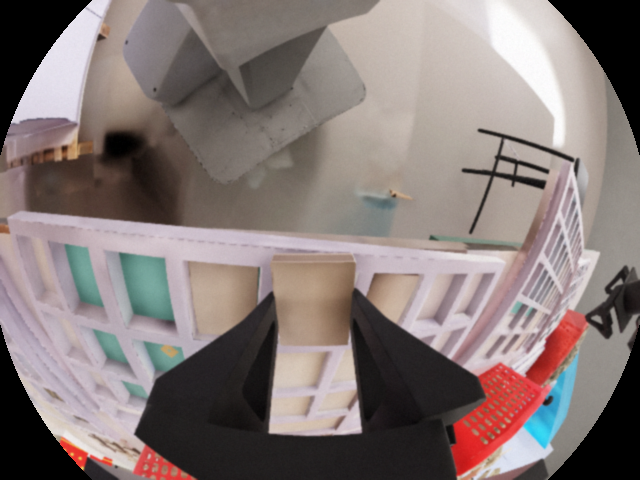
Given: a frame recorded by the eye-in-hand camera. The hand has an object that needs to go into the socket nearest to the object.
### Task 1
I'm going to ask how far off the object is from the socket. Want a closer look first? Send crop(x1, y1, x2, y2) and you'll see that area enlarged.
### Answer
crop(200, 200, 400, 400)
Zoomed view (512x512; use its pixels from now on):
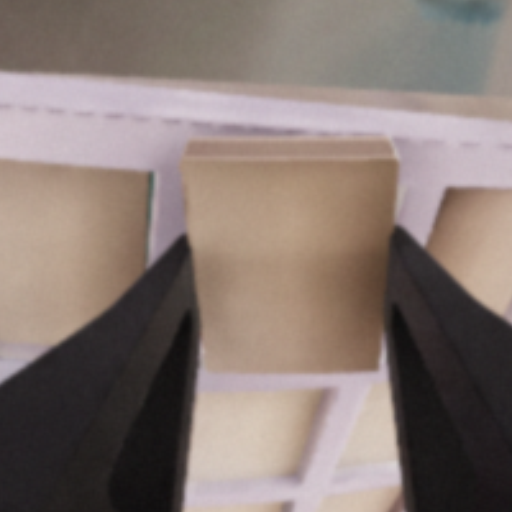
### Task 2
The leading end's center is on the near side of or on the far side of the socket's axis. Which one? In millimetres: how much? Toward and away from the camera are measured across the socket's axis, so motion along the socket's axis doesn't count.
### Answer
16.0 mm to the near side
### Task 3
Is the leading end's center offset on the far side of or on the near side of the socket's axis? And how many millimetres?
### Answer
16.0 mm to the near side
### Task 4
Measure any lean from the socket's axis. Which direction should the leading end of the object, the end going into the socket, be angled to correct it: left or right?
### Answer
left
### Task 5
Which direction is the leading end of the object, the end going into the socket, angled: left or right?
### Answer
right
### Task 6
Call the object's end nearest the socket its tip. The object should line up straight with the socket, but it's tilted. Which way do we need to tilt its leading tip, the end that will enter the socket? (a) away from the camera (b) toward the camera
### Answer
b
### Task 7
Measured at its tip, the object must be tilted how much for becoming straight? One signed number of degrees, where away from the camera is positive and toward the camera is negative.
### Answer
-6°
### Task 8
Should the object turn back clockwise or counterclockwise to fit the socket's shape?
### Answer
clockwise
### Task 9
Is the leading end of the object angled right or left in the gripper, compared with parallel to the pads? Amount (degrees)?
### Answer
0 degrees
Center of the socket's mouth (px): (297, 286)
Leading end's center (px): (291, 252)
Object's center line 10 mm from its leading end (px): (290, 283)
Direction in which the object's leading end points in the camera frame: [-0.02, -0.36, 0.93]
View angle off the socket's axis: 43 degrees
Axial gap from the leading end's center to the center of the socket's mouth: 6.9 mm
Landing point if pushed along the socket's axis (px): (284, 233)
